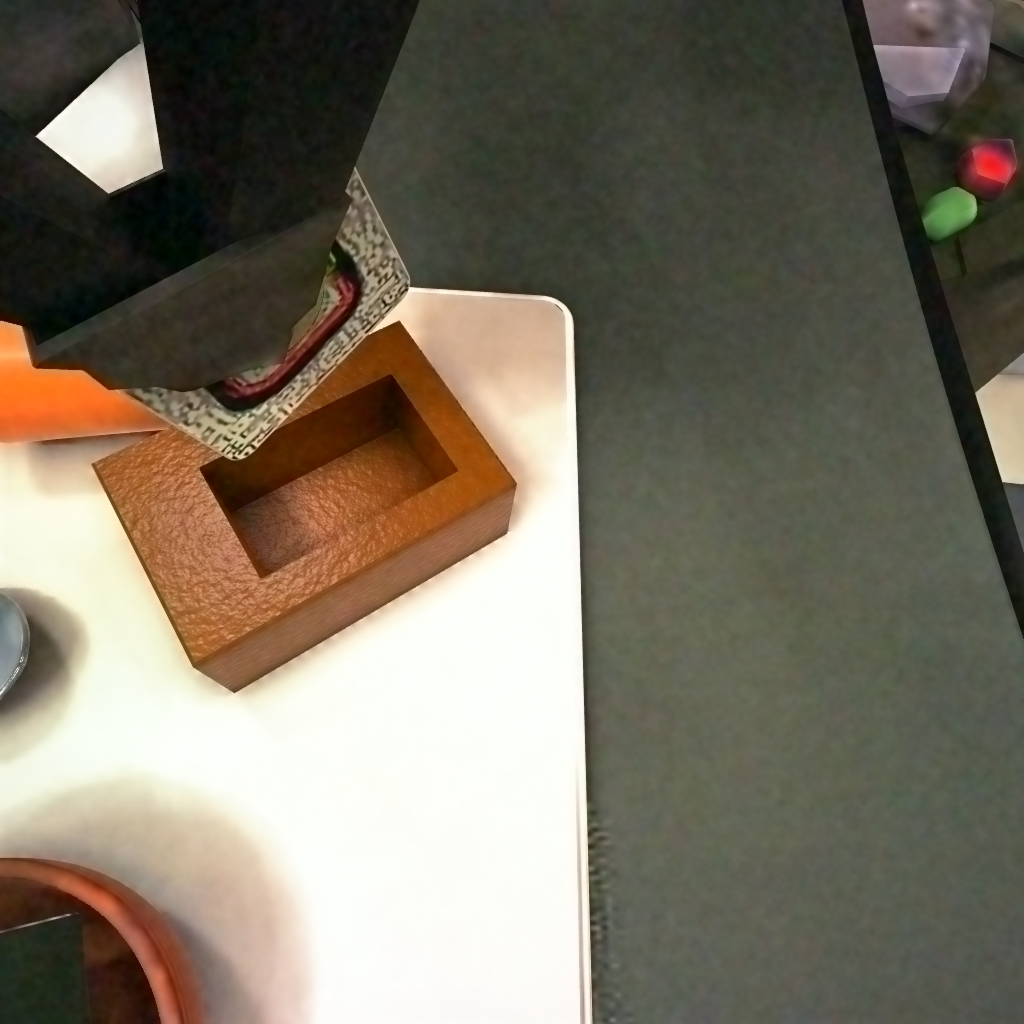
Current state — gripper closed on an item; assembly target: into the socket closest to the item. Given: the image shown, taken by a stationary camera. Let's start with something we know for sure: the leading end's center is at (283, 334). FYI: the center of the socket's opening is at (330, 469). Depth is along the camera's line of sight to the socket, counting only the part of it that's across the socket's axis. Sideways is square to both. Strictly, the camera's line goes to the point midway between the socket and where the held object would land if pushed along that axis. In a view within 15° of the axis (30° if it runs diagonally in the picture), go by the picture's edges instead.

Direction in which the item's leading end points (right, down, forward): [0.14, 0.24, 0.96]

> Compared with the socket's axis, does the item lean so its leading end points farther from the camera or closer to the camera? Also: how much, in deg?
Farther, 4 degrees
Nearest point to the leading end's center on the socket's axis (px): (292, 354)

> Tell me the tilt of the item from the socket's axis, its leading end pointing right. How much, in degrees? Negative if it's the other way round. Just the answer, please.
15

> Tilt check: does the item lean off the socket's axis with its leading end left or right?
Right
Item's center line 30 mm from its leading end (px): (164, 205)
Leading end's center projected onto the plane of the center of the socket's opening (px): (323, 453)

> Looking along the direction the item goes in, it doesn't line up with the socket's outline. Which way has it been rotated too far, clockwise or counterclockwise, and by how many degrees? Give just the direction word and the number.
counterclockwise 13

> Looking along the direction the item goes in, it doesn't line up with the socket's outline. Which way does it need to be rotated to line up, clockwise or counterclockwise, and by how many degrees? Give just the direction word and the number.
clockwise 13
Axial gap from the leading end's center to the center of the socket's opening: 37.9 mm
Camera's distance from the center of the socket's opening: 14.7 cm

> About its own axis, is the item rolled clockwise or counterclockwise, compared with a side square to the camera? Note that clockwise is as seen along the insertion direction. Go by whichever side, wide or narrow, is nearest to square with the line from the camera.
Counterclockwise

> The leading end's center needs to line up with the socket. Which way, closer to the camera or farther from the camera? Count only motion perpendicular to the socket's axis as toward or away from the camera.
Closer

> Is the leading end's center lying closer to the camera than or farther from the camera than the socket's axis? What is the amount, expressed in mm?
Farther, 3.8 mm
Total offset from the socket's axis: 3.8 mm
